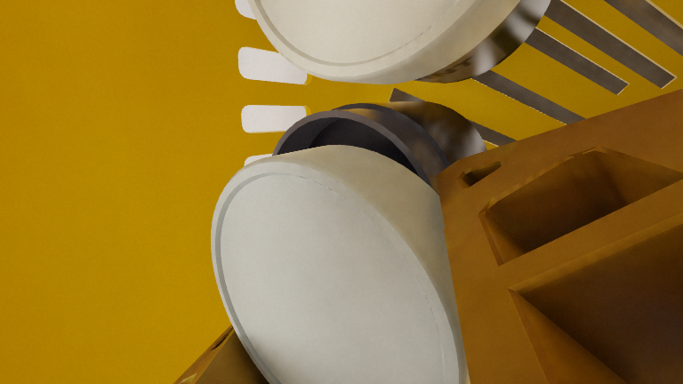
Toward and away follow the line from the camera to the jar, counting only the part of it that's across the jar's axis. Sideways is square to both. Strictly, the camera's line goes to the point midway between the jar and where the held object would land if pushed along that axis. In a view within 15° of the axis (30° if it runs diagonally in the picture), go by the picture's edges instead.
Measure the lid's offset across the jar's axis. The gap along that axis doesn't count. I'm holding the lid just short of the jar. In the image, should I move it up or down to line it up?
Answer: up
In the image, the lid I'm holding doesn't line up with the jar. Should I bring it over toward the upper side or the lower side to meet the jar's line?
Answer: upper
